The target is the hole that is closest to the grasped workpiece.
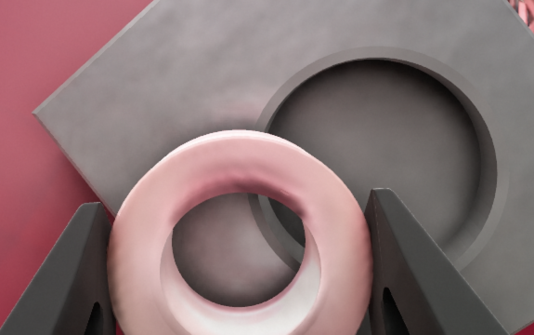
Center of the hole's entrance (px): [372, 176]
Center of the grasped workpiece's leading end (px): [238, 242]
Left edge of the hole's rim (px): [255, 173]
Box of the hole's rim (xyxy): [255, 57, 496, 288]
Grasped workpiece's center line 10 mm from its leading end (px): [239, 257]
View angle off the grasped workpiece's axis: 15.2 degrees
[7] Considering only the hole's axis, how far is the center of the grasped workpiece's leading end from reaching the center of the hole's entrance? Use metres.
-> Unclear from nearly end-on: roughly 0.0000 to 0.0120 m. A side view would help.
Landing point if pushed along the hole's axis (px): [243, 234]
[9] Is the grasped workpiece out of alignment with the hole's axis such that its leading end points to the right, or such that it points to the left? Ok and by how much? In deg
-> 10.5 degrees left
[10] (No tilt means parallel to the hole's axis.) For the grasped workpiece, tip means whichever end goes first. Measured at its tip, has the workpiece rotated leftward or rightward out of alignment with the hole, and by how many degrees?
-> Leftward, 10.5°
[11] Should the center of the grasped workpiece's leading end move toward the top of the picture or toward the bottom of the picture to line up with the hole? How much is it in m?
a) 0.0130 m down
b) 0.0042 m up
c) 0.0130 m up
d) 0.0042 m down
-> c
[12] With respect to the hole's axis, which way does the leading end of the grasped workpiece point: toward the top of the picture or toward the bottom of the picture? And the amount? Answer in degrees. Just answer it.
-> 2.2 degrees down
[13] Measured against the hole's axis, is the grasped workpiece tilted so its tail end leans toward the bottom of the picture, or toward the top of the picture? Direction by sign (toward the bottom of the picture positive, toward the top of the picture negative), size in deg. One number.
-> -2.2
